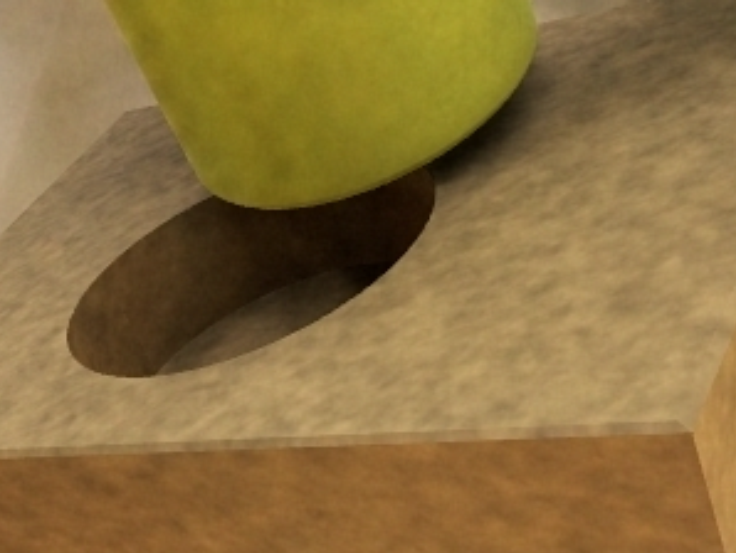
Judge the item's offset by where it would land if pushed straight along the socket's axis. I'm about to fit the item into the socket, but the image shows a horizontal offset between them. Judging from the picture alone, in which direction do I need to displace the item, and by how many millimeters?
Left, 17.1 mm.

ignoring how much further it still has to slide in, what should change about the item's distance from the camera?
make it closer

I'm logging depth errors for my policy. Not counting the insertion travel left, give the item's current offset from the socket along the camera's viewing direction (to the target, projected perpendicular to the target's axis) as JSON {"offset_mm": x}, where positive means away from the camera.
{"offset_mm": 14.2}

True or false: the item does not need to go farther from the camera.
True

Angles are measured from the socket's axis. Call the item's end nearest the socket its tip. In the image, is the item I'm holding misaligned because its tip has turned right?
Yes

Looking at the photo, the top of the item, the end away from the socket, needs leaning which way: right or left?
right

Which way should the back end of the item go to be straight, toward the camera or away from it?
Away from the camera, by 7°.

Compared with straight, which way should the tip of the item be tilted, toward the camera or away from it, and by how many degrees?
Toward the camera, 7°
